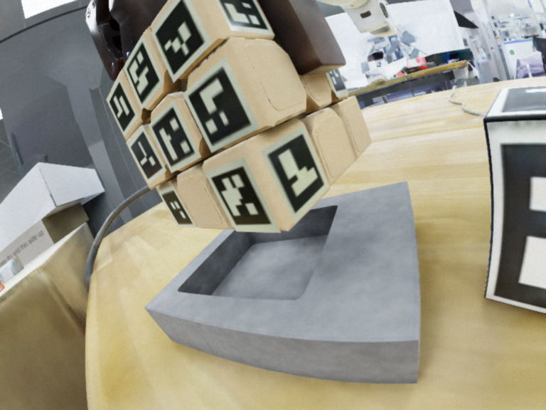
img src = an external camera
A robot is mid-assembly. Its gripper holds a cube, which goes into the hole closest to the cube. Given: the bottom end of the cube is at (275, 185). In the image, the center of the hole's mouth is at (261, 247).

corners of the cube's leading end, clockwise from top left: (176, 229), (269, 166), (378, 143), (289, 236)
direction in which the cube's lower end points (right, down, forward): [0.39, 0.87, 0.31]
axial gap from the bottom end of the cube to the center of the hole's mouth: 26 mm
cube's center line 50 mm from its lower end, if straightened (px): (217, 51)
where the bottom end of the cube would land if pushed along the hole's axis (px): (300, 247)
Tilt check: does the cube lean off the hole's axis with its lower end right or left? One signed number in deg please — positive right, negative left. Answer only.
1
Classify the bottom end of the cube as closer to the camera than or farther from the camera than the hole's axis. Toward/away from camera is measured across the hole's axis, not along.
closer
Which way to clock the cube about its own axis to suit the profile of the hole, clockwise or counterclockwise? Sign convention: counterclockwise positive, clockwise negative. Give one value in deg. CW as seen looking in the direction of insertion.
15
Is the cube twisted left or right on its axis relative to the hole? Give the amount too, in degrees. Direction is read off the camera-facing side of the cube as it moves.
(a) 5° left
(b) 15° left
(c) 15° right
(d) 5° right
b
